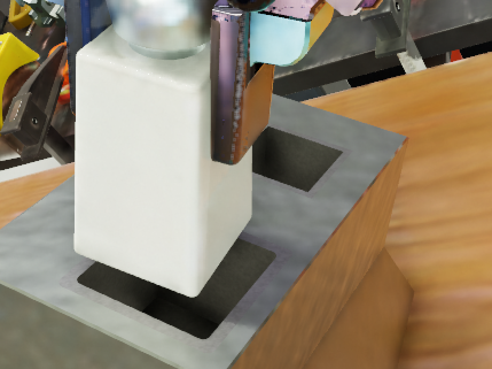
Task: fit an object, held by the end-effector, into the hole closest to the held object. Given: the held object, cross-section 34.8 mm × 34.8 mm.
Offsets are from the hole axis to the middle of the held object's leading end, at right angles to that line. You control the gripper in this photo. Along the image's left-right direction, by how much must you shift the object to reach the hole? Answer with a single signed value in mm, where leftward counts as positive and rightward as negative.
-4 mm

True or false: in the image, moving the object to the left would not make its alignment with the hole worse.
False

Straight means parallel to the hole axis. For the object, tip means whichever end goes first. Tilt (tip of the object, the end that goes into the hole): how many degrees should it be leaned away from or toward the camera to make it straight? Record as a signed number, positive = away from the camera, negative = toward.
-4.5°

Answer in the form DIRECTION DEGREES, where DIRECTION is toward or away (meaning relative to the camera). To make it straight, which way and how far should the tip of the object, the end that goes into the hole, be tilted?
toward 4.5

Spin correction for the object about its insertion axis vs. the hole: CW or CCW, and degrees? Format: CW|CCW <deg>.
CW 4.7

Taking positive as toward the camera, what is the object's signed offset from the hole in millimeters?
-6 mm

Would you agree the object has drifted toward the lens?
No

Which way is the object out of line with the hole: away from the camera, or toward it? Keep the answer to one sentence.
It is out of line away from the camera.
